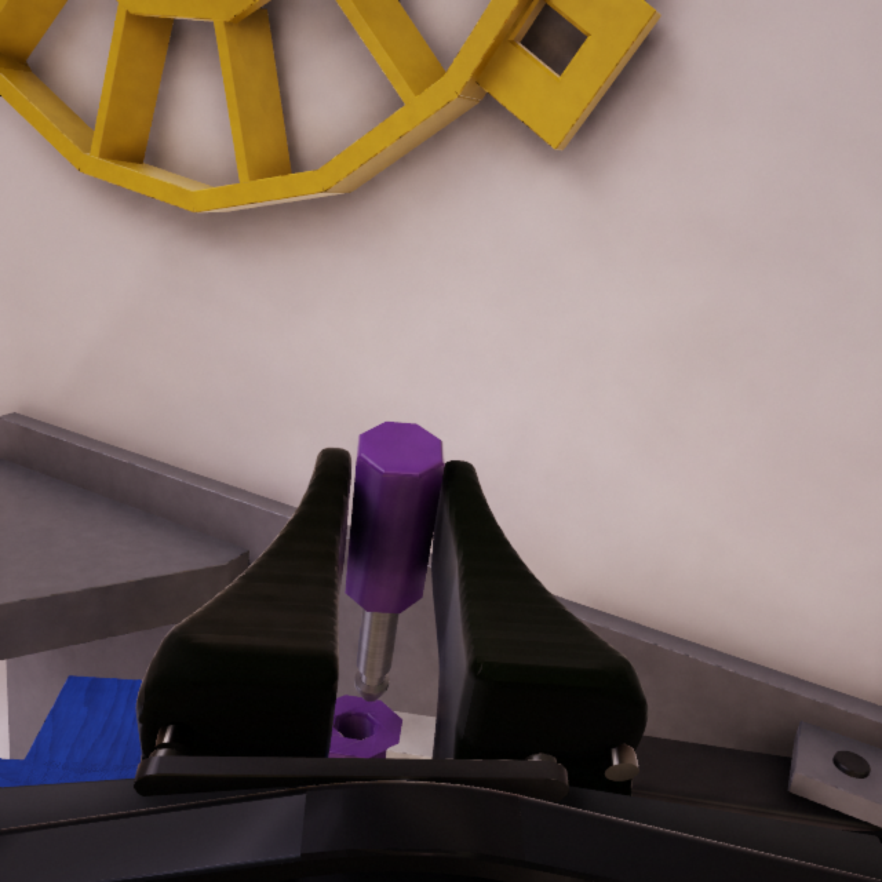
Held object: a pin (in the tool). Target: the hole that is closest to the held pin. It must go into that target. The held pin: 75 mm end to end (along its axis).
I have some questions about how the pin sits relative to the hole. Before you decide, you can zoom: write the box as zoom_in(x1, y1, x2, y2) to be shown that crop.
zoom_in(230, 580, 470, 820)
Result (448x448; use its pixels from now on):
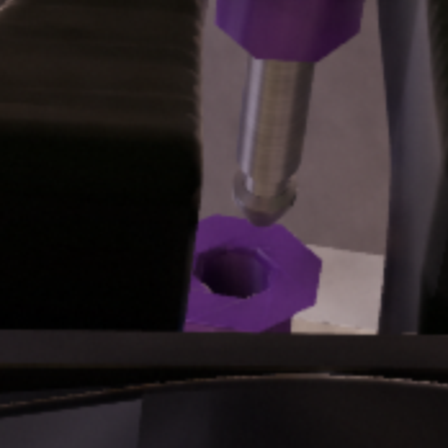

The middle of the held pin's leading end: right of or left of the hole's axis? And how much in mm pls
right, 2 mm

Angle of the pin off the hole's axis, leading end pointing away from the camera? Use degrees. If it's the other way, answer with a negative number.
19

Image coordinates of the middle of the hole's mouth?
(235, 271)

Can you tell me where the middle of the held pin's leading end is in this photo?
(261, 214)

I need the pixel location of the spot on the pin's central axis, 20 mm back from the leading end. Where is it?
(274, 112)

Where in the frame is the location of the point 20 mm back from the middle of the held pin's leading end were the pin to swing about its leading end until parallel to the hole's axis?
(277, 75)

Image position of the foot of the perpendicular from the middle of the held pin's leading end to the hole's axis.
(241, 215)

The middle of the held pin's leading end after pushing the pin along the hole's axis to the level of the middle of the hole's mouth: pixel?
(255, 269)
